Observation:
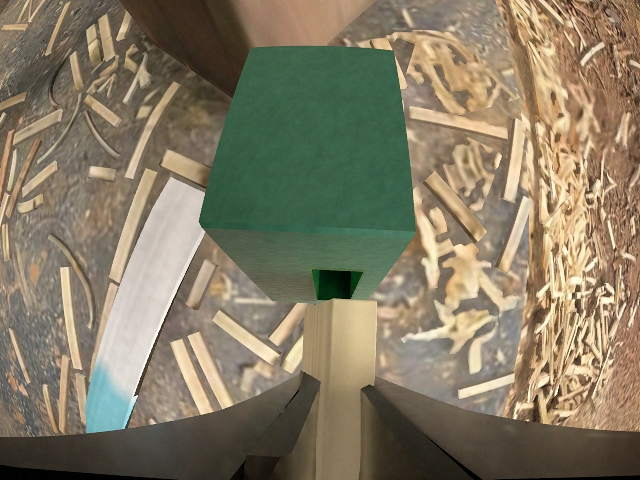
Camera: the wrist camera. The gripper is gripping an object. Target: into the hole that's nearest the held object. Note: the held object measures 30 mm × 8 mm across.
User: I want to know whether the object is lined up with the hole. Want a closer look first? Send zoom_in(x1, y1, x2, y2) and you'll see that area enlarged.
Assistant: zoom_in(210, 120, 570, 480)
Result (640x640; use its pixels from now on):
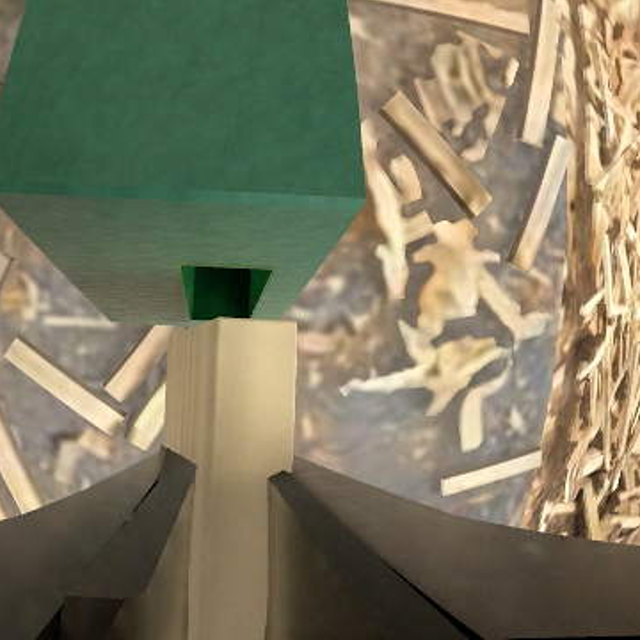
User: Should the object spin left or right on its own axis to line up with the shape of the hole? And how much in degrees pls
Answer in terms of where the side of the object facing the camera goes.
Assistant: Left, 13°
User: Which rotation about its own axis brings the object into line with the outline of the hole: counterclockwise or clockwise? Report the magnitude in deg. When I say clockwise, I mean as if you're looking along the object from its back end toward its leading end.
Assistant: Counterclockwise, 13°
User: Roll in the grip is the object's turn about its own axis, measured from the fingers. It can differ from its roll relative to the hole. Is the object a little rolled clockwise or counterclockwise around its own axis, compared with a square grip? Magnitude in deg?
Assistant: Clockwise, 13°
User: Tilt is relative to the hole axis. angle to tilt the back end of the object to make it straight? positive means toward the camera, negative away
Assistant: +4°
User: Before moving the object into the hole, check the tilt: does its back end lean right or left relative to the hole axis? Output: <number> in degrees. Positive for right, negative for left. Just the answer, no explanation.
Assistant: 1
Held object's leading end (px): (220, 329)
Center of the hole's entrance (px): (222, 300)
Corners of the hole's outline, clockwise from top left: (180, 265), (272, 269), (248, 322), (189, 319)
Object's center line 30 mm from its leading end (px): (208, 570)
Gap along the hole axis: 3.6 mm
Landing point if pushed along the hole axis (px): (221, 300)
